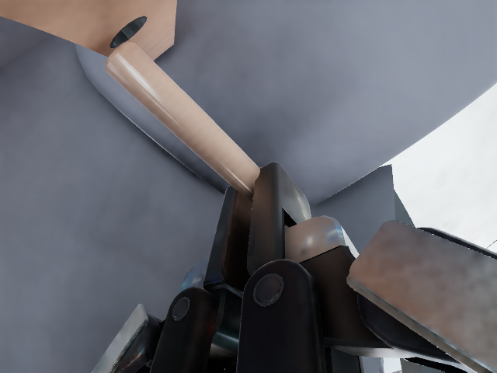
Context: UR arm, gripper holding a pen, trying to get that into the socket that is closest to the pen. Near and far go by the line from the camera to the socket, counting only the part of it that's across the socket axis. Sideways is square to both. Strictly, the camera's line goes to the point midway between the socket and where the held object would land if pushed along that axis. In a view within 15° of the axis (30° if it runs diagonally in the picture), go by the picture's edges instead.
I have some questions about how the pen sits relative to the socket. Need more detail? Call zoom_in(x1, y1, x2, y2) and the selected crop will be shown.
zoom_in(30, 0, 270, 240)
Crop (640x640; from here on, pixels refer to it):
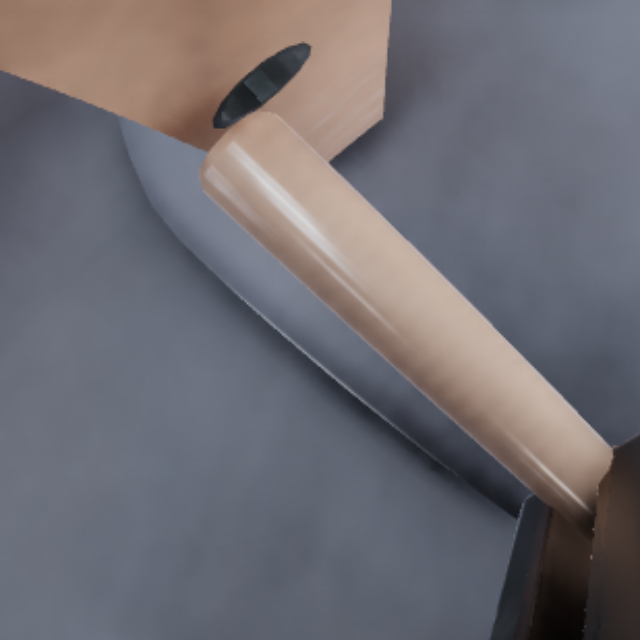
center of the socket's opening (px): x=261, y=85
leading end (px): x=229, y=143
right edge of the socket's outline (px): x=302, y=53
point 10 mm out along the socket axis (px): x=318, y=151
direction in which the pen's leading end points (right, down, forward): [-0.62, -0.58, -0.53]
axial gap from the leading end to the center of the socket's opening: 4.8 mm
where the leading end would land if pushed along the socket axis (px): x=199, y=109

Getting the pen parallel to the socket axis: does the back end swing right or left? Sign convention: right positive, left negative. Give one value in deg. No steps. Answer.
-5

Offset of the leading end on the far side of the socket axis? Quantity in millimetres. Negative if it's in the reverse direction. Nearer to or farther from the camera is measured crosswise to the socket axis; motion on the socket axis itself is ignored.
-7.9

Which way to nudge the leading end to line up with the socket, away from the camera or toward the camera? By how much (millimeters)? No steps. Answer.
away, 7.9 mm

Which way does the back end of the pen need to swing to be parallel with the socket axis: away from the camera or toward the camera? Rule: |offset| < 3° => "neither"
neither
